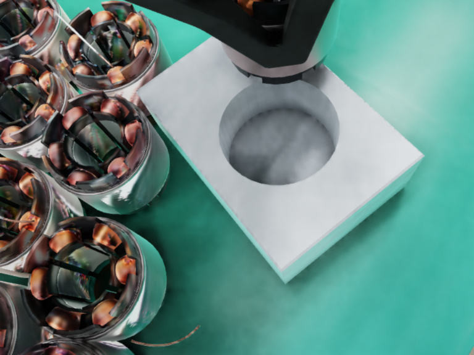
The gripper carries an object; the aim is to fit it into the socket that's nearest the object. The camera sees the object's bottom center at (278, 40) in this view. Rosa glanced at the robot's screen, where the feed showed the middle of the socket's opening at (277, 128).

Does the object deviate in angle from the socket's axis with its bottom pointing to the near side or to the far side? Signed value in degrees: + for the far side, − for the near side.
0.2

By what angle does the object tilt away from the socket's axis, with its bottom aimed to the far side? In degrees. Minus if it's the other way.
0.2
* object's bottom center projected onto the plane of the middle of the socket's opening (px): (279, 54)

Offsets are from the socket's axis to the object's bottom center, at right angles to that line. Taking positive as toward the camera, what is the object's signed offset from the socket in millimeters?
-34 mm

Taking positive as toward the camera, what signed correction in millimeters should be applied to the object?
+34 mm
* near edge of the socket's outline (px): (283, 185)
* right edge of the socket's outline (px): (339, 121)
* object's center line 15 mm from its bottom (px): (276, 13)
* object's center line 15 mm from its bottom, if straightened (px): (276, 13)
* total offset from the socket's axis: 34 mm
